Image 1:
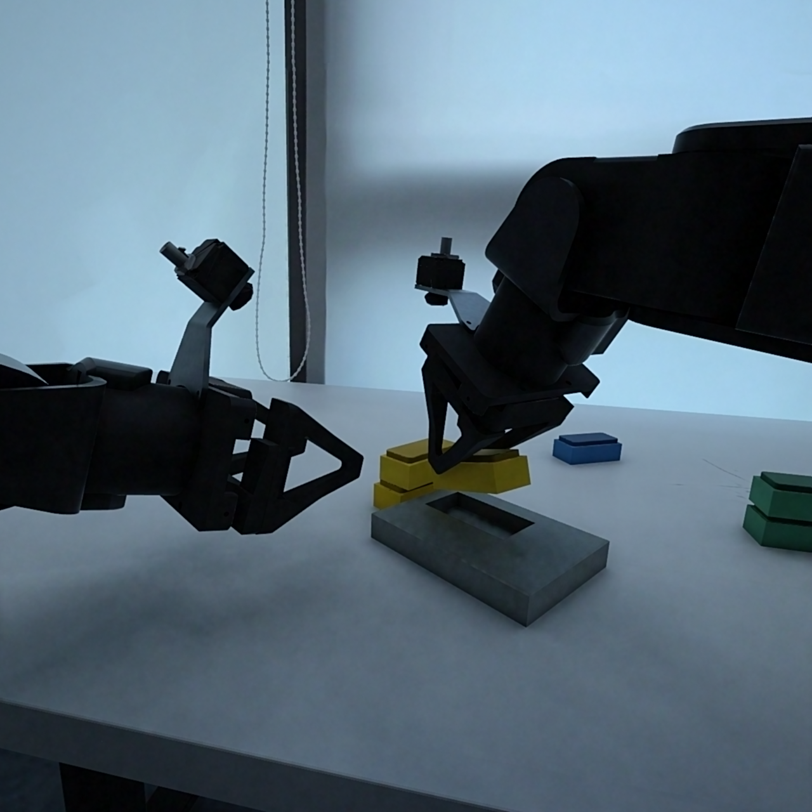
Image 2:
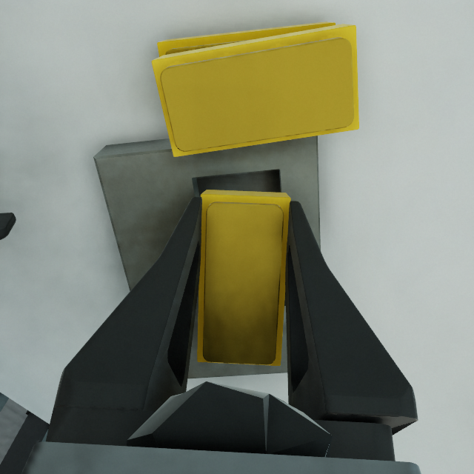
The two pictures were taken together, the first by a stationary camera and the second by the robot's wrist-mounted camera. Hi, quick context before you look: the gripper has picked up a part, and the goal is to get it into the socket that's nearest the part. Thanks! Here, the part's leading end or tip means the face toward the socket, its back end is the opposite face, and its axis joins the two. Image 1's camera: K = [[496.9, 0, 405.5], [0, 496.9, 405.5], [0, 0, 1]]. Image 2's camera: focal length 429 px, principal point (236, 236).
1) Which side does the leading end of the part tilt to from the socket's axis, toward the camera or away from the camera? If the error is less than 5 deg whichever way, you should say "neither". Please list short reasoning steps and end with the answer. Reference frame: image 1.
Leading end at (480, 486)
20 mm back along its center line: (476, 457)
If it were straight, that would be at (482, 459)
The difference has a component of 1.8 px away from the camera
At about 0.46 px/mm, that's 1.8 / 0.46 = 3.9 mm
Its back end leans asin(3.9 / 20) = 11° that way, so its leading end points toward the camera
Answer: toward

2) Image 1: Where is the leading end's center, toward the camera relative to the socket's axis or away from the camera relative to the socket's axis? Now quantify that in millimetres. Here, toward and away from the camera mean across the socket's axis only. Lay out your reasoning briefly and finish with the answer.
Image 1: leading end at (480, 486), socket at (478, 513)
Image 2: leading end at (242, 269), socket at (244, 246)
Let g be the gap along the axis, d the offset away from image 1's camera, and s the offset to the right in image 1
s ≈ -0.1 mm
In image 1 it looks 17.7 mm out along the axis: 0.91 g + 0.41 d = 17.7
In image 2 it looks 9.4 mm out along the axis: 0.48 g - 0.61 d + 0.63 s = 9.4
Solving: g = 19.5 mm, d = -0.2 mm
Answer: toward, 0.2 mm

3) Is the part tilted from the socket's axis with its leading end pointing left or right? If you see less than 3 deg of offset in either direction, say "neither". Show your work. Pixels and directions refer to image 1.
Leading end at (480, 486)
20 mm back along its center line: (476, 457)
If it were straight, that would be at (482, 459)
The difference has a component of 6.1 px left
At about 1.49 px/mm, that's 6.1 / 1.49 = 4.1 mm
Its back end leans asin(4.1 / 20) = 12° that way, so its leading end points right
Answer: right

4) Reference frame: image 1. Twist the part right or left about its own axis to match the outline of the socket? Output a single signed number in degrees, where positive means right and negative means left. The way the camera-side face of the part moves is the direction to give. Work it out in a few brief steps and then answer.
Across its leading end, its midline runs from (462, 491) to (496, 482)
Matched to the socket, that would run from (465, 491) to (494, 482)
So it's rolled about 8° left
Answer: +8

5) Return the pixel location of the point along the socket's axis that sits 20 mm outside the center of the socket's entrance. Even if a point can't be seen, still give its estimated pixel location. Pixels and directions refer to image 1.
(480, 486)

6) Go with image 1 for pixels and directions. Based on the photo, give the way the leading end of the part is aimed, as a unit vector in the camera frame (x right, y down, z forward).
[0.13, 0.99, -0.01]

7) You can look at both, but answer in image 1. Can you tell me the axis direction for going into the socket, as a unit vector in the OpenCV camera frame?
[-0.04, 0.97, 0.22]

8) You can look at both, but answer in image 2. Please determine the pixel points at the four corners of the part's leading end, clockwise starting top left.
(205, 189), (286, 192), (277, 344), (202, 340)

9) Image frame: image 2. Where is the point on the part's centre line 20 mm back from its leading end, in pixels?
(242, 283)

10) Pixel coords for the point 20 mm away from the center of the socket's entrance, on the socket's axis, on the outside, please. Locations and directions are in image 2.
(243, 269)

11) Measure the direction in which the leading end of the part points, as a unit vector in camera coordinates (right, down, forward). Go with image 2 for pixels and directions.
[0.03, -0.19, 0.98]

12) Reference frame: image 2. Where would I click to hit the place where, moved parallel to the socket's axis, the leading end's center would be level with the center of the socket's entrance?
(243, 246)

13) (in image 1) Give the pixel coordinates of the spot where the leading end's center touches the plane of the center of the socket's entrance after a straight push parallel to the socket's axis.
(478, 513)

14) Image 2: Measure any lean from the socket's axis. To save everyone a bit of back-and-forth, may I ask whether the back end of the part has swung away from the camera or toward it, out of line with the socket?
Toward
